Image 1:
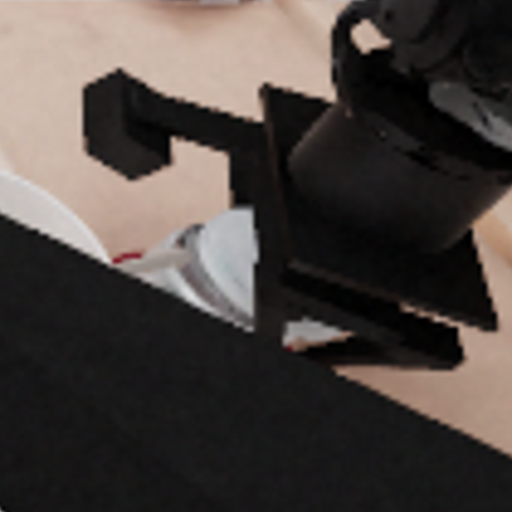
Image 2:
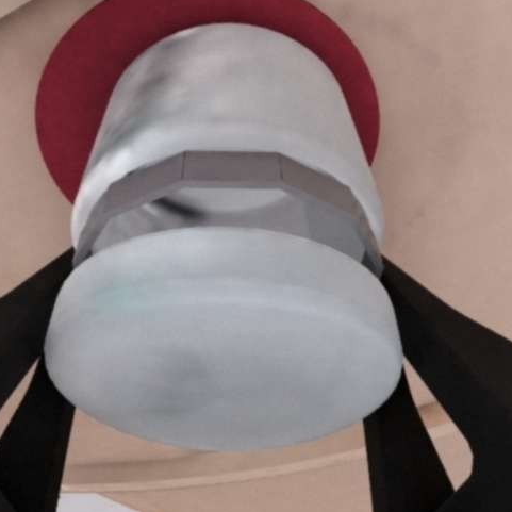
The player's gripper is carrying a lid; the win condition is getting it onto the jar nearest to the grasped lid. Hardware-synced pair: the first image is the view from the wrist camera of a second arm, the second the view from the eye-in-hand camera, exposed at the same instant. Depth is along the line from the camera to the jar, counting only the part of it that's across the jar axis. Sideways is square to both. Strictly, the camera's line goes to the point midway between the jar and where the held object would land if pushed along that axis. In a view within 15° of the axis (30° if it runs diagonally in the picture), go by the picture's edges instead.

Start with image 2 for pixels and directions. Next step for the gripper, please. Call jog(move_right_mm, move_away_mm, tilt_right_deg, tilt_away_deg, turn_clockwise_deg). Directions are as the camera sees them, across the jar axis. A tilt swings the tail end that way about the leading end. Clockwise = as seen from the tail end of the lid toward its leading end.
jog(0.8, -8.1, 1, 0, 0)
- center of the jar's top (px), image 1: [244, 272]
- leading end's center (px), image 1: [271, 276]
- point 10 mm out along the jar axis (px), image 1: [257, 262]
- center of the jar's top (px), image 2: [228, 294]
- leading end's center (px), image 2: [223, 342]
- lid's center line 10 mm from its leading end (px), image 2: [222, 391]
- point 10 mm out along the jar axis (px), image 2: [228, 342]
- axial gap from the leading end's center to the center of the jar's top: 4.9 mm
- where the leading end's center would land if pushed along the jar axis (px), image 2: [224, 320]
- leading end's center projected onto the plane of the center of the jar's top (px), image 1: [265, 281]
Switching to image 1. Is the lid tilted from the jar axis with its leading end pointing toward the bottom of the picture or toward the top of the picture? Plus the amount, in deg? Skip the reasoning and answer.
up, 1°
